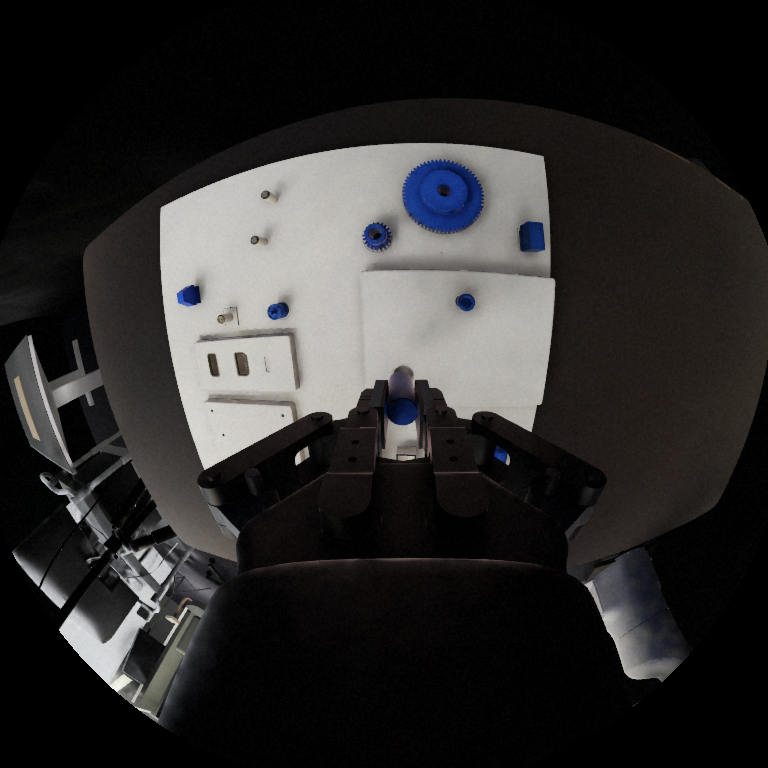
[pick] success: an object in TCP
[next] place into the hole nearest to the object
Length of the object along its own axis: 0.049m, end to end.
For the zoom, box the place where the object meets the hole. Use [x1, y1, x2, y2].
[350, 320, 460, 430]
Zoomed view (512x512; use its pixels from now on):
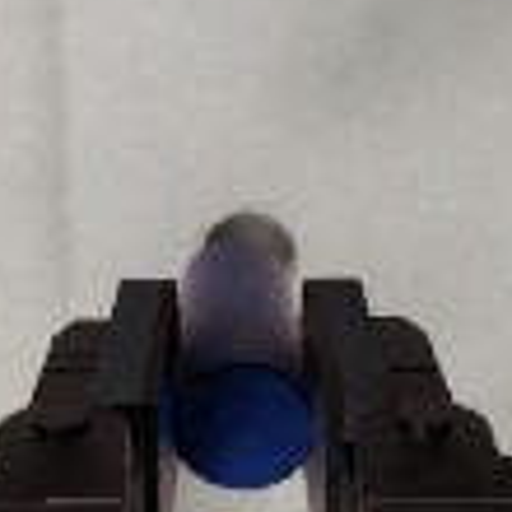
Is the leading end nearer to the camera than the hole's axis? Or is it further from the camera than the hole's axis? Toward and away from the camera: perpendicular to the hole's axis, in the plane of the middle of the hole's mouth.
Nearer
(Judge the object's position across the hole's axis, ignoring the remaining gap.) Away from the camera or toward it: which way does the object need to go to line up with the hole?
away
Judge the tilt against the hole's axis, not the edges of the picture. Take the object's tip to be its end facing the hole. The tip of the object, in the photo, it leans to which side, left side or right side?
left
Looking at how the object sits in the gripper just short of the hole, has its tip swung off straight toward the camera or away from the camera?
Its tip has swung 2° away from the camera.
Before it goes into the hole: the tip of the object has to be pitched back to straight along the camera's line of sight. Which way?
Toward the lens
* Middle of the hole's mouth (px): [248, 260]
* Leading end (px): [236, 289]
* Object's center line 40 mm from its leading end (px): [242, 396]
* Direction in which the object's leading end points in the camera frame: [0.04, -0.31, 0.95]
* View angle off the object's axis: 18 deg
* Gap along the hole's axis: 32.6 mm
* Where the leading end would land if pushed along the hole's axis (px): [247, 224]
